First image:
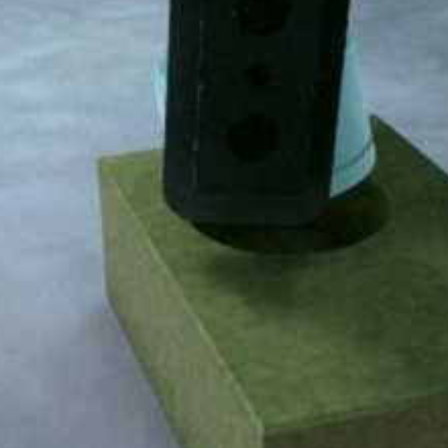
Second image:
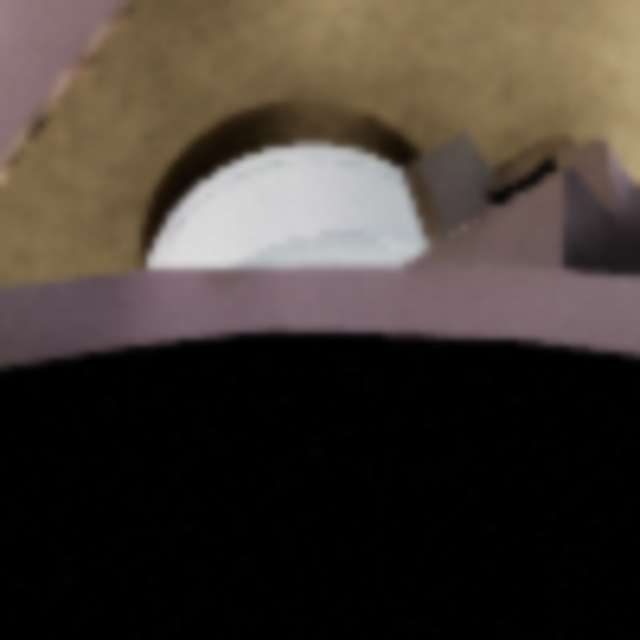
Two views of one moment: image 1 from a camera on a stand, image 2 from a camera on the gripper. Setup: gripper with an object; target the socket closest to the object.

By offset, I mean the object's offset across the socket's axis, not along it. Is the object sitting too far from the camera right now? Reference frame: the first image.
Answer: Yes

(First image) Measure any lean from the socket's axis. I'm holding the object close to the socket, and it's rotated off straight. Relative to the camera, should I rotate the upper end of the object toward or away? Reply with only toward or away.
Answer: toward

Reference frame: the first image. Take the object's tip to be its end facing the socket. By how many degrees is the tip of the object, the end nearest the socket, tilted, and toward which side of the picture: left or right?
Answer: 9.7° to the right

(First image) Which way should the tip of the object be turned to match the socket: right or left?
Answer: Left

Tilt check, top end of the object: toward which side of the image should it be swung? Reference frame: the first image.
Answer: Right

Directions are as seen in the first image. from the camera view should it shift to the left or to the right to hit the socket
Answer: to the right

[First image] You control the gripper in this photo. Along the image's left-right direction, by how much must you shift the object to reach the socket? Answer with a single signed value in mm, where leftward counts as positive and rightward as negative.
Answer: -1.9 mm
